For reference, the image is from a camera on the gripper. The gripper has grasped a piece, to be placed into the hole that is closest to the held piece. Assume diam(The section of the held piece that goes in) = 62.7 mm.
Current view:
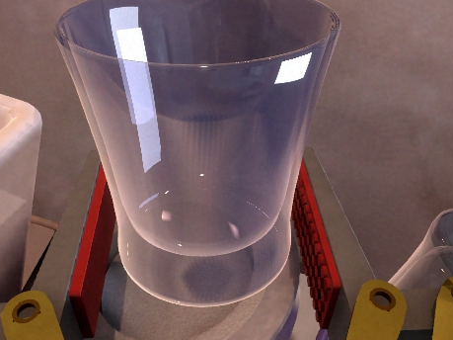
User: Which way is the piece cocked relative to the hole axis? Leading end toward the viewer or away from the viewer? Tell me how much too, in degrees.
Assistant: Toward, 6°
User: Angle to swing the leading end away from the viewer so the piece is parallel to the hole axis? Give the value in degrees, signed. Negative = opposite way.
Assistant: +6
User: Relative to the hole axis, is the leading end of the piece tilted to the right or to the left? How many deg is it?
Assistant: Left, 9°
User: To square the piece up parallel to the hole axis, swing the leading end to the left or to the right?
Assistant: Right
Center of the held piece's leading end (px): [204, 239]
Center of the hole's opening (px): [172, 262]
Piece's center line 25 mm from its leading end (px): [203, 186]
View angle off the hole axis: 37°
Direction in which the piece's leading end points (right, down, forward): [0.00, 0.84, 0.54]
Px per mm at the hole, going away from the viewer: 2.1
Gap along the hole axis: 12.6 mm
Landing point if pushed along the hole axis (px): [209, 259]
